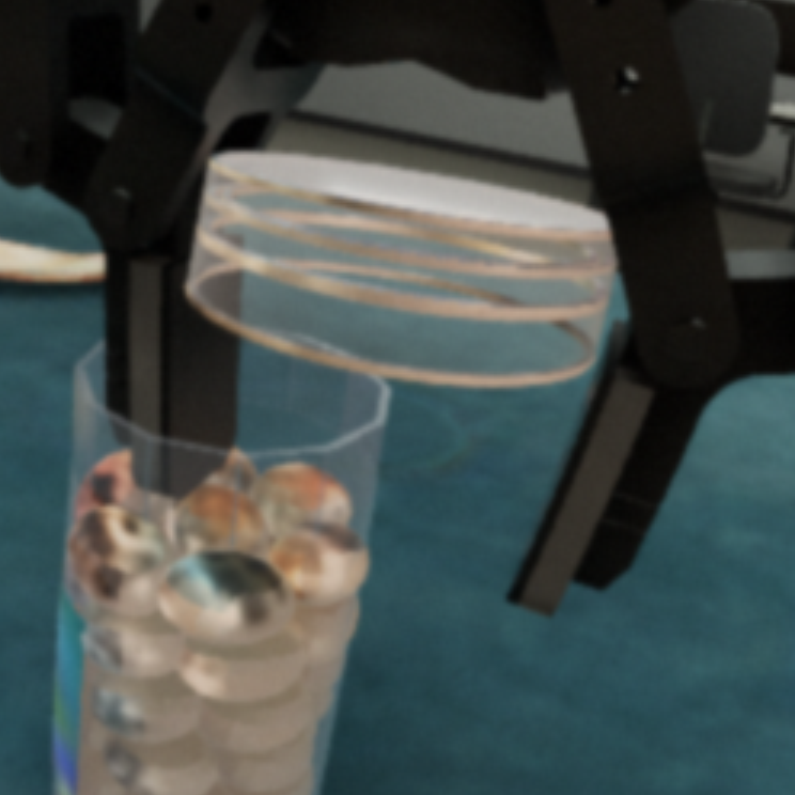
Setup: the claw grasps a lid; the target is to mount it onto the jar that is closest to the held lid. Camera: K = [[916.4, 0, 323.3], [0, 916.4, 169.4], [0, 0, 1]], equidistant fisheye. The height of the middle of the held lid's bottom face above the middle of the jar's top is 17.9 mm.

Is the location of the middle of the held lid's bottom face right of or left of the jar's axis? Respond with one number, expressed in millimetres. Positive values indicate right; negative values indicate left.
+21

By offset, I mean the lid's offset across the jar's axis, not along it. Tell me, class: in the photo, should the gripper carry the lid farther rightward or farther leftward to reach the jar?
It should carry it farther leftward.

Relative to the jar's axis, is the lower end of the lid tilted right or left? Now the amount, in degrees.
2° left

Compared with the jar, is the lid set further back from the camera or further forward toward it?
Further forward

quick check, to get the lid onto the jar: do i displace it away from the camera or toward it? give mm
away from the camera, 14 mm

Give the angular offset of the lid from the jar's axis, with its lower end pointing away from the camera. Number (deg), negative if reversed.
-6

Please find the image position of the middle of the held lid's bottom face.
(391, 317)

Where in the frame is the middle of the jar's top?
(234, 379)

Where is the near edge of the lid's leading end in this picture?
(406, 382)

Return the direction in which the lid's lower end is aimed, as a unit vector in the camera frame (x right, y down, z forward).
[-0.16, 0.98, 0.09]

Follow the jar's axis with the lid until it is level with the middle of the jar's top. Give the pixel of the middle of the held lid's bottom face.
(373, 436)

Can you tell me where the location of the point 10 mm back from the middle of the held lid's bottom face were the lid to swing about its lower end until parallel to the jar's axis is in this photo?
(401, 245)

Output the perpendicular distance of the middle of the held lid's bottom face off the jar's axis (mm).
25
